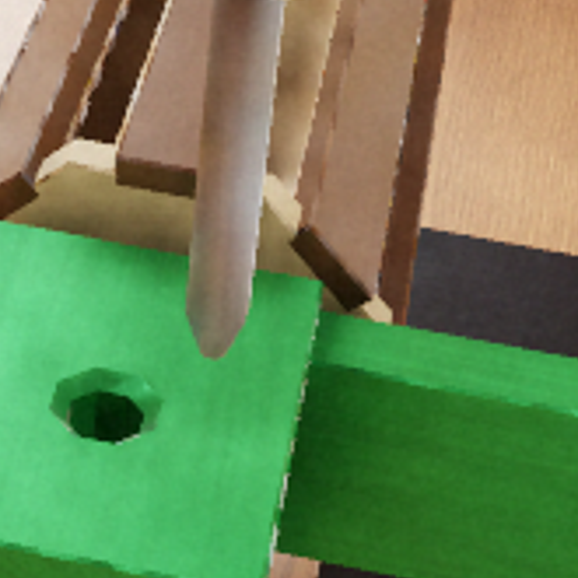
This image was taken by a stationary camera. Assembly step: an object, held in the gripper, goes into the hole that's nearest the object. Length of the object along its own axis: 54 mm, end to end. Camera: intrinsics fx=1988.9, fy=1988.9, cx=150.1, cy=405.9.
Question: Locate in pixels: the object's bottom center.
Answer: [212, 354]
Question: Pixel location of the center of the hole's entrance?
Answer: [106, 405]
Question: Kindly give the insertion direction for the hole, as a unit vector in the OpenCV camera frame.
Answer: [-0.09, 0.74, 0.66]
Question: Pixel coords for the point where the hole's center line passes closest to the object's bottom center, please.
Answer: [115, 311]
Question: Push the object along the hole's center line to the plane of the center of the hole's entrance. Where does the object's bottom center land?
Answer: [199, 447]
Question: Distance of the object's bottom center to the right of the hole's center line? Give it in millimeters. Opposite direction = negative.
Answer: 7.1
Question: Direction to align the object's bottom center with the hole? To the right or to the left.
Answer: left
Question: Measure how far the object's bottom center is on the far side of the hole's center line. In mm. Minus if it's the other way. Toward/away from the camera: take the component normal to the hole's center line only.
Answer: -3.4
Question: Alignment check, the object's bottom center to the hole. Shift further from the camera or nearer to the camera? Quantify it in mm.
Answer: further, 3.4 mm
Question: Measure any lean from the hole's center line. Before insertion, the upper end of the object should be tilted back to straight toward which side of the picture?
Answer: Right
